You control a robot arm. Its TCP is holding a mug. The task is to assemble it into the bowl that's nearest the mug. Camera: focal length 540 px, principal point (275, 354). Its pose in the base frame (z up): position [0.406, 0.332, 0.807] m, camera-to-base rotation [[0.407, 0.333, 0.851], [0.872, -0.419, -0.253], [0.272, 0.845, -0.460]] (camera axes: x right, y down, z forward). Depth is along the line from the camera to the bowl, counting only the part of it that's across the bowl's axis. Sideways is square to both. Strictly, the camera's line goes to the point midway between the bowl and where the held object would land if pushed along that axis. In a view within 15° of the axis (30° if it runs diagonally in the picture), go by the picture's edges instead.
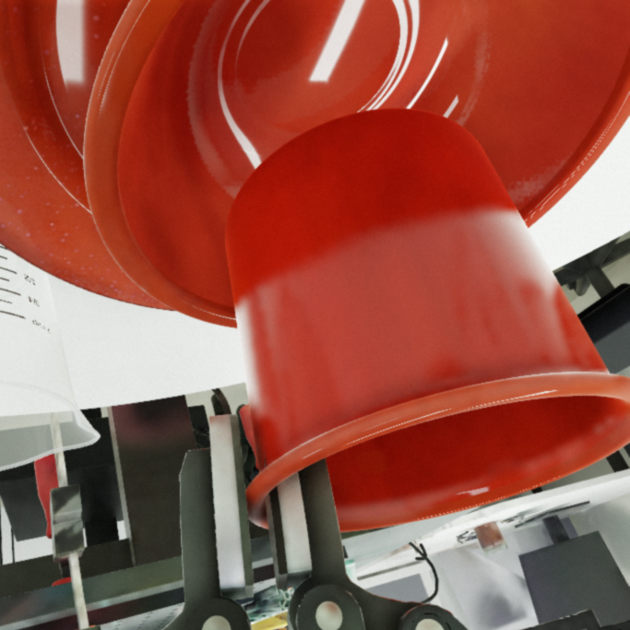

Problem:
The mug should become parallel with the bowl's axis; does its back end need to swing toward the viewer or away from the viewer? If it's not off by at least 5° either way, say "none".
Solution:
none
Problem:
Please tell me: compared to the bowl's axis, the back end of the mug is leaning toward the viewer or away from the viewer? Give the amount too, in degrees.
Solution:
Toward, 3.7°
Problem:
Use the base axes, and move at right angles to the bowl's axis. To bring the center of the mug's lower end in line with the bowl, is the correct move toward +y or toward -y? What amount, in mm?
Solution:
+y, 11.6 mm
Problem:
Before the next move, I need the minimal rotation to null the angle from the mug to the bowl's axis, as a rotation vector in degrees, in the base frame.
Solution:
[-5, 4, 0]
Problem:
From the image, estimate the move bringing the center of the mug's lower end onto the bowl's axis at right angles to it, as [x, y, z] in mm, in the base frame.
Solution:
[-5.4, 11.6, 0.0]
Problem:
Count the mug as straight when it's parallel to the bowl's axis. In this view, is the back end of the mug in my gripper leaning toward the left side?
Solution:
Yes
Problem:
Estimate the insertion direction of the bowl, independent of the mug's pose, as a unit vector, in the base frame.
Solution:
[0.00, 0.00, -1.00]
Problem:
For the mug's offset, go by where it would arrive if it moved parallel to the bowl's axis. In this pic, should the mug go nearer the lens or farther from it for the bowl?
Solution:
Nearer
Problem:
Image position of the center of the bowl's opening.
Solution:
(376, 175)
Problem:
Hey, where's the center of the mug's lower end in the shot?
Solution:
(354, 221)
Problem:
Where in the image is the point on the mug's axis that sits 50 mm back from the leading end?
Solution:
(401, 362)
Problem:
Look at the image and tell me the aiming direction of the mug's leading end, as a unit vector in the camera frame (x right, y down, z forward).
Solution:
[-0.17, -0.85, 0.49]
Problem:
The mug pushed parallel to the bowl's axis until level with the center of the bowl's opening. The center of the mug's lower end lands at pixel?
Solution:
(346, 204)
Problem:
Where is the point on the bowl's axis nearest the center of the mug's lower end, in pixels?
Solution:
(385, 192)
